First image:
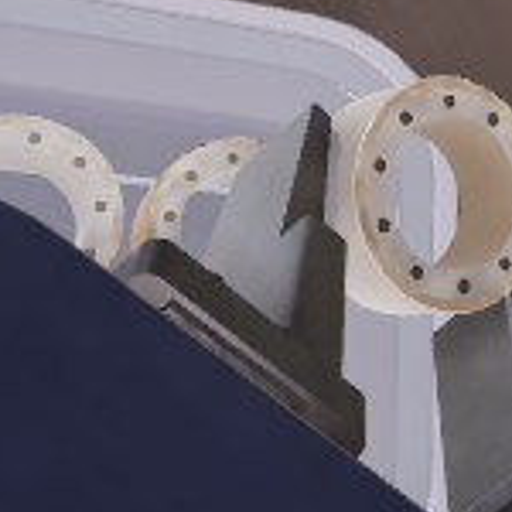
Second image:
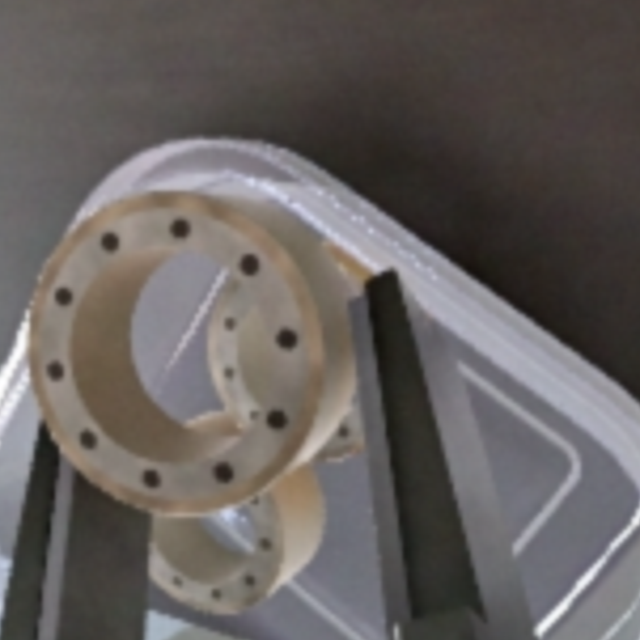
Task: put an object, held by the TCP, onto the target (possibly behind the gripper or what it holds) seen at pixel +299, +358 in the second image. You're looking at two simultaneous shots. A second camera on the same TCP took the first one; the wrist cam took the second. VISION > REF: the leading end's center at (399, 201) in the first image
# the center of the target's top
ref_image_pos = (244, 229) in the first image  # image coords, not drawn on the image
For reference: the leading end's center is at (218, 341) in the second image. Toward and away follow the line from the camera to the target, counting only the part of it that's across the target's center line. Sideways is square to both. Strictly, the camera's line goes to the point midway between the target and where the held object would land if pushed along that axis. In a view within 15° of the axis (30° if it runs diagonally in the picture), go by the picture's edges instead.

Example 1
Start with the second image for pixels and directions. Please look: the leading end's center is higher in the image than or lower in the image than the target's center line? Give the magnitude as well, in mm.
Higher, 7.6 mm
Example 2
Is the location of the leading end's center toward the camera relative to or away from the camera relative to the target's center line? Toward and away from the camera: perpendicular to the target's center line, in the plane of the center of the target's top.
Toward
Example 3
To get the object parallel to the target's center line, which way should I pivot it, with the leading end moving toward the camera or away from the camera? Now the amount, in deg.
Toward, 12 degrees
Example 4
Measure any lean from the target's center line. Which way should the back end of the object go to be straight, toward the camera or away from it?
Away from the camera, by 12°.
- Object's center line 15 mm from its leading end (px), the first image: (446, 194)
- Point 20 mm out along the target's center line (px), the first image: (271, 211)
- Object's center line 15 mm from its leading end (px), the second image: (174, 354)
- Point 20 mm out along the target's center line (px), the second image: (245, 383)
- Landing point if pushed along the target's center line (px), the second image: (351, 292)
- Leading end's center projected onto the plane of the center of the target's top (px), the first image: (319, 243)
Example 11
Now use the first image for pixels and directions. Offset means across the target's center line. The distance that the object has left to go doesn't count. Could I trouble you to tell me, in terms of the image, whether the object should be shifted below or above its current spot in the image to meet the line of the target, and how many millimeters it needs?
Above, 10.8 mm
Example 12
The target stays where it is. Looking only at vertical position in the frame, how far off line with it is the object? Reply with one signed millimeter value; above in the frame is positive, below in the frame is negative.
-10.8 mm
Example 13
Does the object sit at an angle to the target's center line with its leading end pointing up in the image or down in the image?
Up
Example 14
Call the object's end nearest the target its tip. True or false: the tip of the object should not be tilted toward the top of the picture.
True
